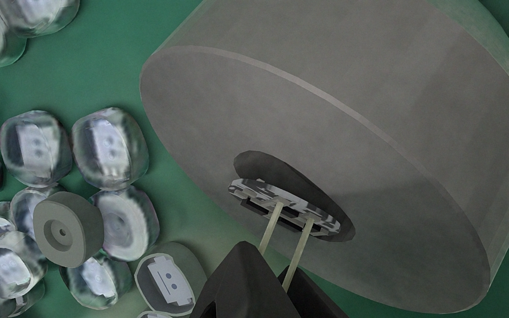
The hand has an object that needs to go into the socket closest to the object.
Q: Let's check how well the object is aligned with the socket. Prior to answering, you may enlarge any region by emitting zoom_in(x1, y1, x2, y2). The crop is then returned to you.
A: zoom_in(130, 30, 400, 300)
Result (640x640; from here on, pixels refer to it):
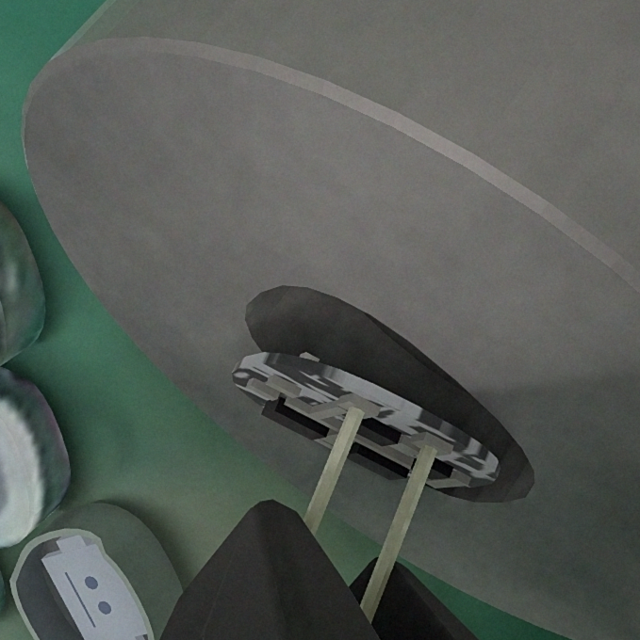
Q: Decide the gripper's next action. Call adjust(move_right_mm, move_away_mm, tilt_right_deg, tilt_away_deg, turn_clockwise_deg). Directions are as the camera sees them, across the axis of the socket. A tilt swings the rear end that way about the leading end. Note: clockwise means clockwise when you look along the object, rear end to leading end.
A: adjust(0.7, 1.7, -12, -5, 0)
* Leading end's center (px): [370, 405]
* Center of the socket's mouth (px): [383, 399]
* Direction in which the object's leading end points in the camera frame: [0.38, -0.87, 0.31]
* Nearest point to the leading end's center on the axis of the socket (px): [373, 414]
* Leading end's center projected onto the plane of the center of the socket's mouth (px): [381, 390]
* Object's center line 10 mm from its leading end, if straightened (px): [311, 489]
